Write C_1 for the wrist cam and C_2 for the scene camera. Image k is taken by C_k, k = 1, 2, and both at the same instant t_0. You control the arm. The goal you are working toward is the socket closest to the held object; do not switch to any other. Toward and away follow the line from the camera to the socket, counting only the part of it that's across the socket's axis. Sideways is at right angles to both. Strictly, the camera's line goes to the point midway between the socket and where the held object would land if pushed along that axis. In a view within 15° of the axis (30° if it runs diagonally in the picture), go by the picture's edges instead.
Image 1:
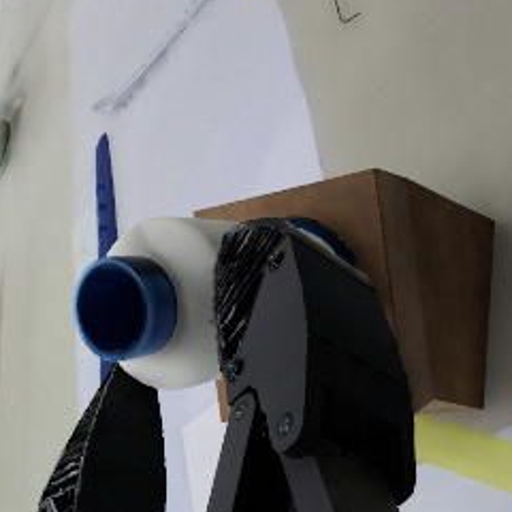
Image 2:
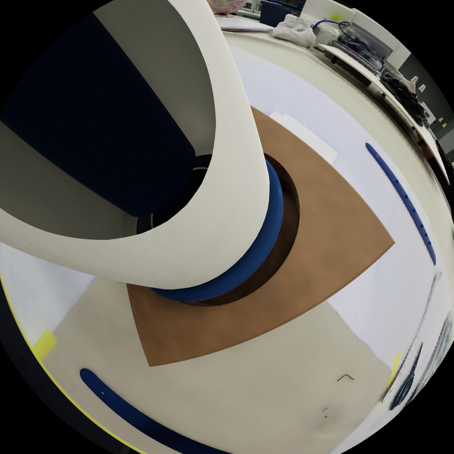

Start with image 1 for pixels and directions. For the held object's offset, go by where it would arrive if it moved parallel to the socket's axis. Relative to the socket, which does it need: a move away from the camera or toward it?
away
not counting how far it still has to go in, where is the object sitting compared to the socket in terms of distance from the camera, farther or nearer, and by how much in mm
nearer, 3 mm
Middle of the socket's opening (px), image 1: [292, 290]
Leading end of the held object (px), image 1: [295, 291]
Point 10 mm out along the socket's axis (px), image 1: [281, 291]
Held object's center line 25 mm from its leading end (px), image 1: [265, 294]
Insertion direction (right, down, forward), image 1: [0.53, -0.08, 0.85]
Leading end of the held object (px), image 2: [192, 210]
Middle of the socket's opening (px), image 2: [204, 210]
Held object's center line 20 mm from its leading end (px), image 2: [155, 174]
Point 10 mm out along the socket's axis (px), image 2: [189, 195]
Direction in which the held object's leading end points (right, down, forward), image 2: [0.33, 0.38, 0.86]
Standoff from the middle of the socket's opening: 3 mm
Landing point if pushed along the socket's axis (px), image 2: [196, 213]
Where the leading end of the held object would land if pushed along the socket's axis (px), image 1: [298, 291]
